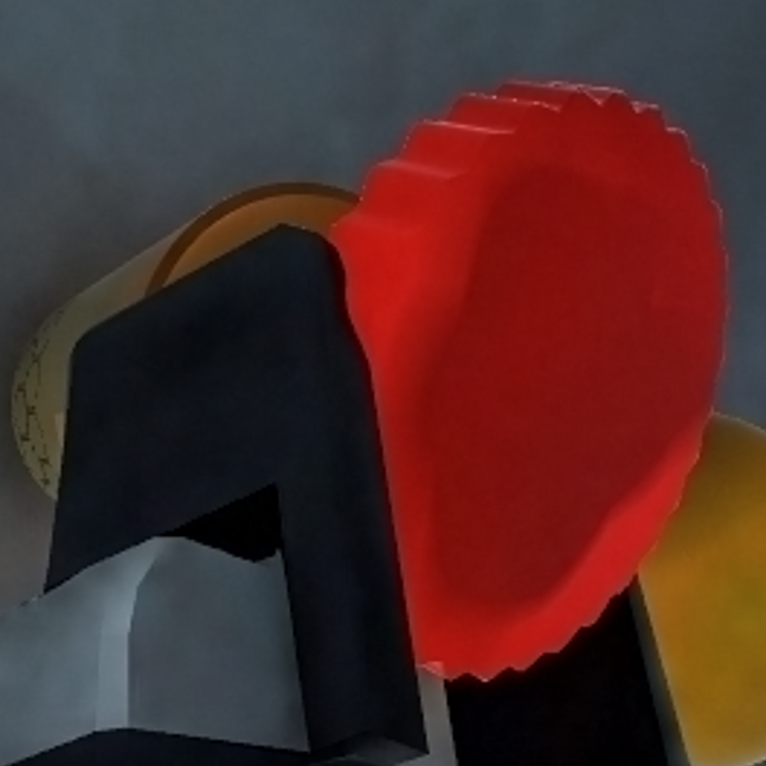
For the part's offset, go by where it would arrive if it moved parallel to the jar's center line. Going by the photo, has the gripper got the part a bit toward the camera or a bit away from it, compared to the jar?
A bit toward the camera, 2.6 mm.
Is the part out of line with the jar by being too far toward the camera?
Yes
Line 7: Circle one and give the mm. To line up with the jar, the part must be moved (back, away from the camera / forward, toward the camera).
Back, away from the camera, 2.6 mm
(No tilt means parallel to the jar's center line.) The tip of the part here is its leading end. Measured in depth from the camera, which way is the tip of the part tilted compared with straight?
Toward the camera
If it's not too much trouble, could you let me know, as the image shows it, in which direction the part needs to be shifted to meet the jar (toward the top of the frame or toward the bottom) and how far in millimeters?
Toward the top of the frame, 1.6 mm
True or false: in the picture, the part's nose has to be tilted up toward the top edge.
False
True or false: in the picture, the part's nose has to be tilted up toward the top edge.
False
